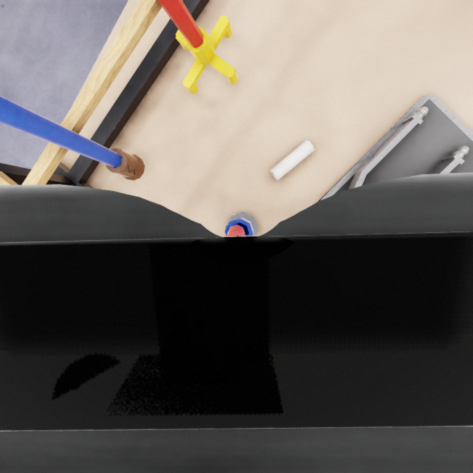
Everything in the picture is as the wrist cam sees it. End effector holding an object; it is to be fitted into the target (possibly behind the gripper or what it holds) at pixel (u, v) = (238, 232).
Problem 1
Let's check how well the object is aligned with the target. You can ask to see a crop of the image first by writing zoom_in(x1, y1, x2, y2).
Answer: zoom_in(190, 190, 290, 290)
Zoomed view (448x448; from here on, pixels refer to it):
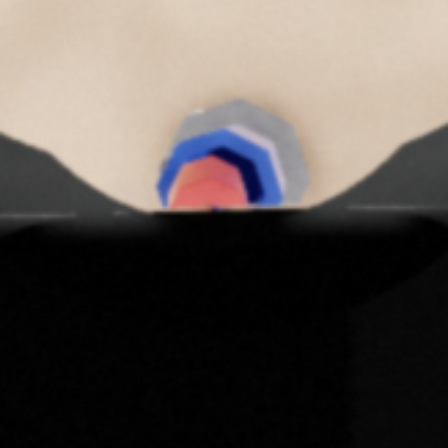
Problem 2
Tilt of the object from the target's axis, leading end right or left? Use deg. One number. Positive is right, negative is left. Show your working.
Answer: Leading end at x=208, y=192
10 mm back along its center line: x=208, y=204
If it were straight, that would be at x=205, y=195
The difference has a component of 2.9 px right
At about 4.13 px/mm, that's 2.9 / 4.13 = 0.7 mm
Its rear end leans asin(0.7 / 10) = 4° that way, so its leading end points left
So: -4
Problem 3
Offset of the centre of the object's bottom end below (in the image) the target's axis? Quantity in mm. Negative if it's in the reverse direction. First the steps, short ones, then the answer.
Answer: Leading end at x=208, y=192, target at x=219, y=191
Gap along the axis ≈ 2.8 mm
Pushed straight in, it lands at x=209, y=191
Its miss has a component of 0.1 px up in the image
Scale that way ≈ 3.95 px/mm
Offset = 0.1 / 3.95 = 0.0 mm
So: 0.0
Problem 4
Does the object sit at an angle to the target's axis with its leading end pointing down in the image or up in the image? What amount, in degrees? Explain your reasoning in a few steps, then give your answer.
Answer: Leading end at x=208, y=192
10 mm back along its center line: x=208, y=204
If it were straight, that would be at x=205, y=195
The difference has a component of 8.8 px down in the image
At about 4.13 px/mm, that's 8.8 / 4.13 = 2.1 mm
Its rear end leans asin(2.1 / 10) = 12° that way, so its leading end points up in the image
So: 12° up
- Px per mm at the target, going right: 4.0
